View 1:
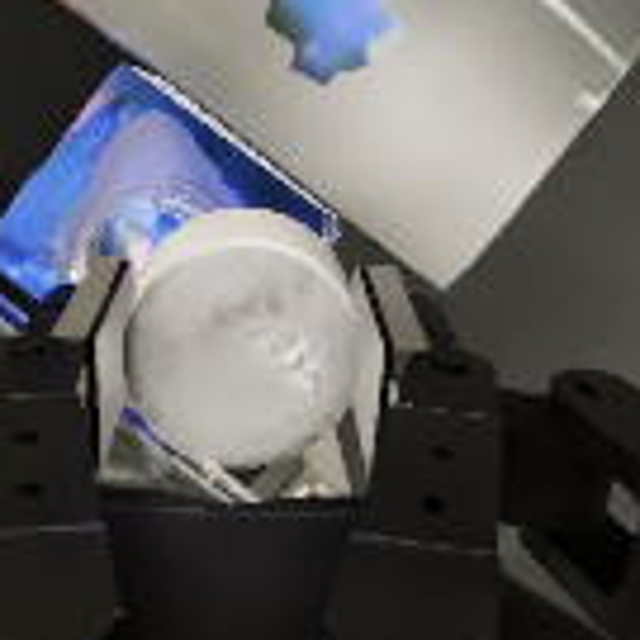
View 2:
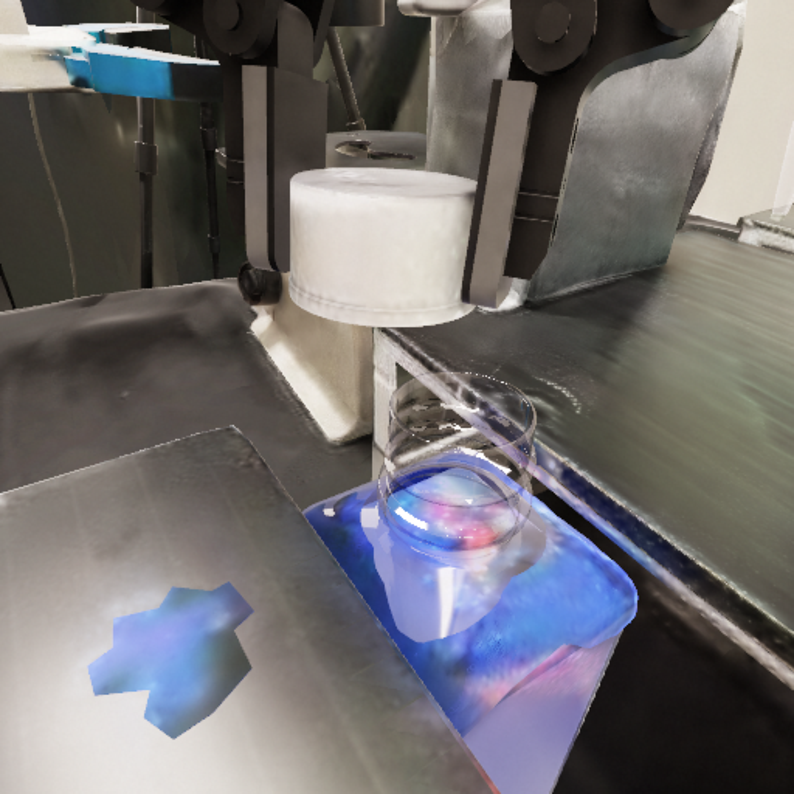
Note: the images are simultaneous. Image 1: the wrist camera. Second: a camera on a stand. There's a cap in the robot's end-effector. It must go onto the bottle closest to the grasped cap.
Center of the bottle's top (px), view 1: (148, 279)
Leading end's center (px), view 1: (242, 315)
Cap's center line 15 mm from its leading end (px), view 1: (242, 343)
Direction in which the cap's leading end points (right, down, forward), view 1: [0.02, -0.20, 0.98]
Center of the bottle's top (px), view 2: (461, 405)
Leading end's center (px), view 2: (384, 293)
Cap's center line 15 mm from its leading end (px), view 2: (387, 223)
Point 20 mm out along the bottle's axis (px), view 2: (470, 326)
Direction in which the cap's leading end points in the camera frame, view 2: [-0.05, 0.88, 0.48]
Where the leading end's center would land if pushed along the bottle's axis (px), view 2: (382, 383)
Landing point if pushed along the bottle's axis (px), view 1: (243, 290)
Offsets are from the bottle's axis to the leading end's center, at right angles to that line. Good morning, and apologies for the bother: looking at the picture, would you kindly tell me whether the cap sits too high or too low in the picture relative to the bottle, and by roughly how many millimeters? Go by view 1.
Too low, by 2.3 mm
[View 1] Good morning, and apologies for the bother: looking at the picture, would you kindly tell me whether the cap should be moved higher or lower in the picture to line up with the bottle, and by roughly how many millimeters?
Higher, by 2.3 mm
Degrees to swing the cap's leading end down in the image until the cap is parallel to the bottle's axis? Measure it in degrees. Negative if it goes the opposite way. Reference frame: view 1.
5
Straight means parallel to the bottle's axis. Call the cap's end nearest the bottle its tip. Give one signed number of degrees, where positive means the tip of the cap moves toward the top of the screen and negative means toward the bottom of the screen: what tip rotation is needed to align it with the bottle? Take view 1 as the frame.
-5
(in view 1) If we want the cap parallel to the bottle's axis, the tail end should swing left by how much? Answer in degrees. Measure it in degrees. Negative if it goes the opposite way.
0
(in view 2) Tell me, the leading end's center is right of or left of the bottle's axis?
Left
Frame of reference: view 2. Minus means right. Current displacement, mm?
19.0 mm
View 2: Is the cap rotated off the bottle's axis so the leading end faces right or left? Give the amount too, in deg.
1° left
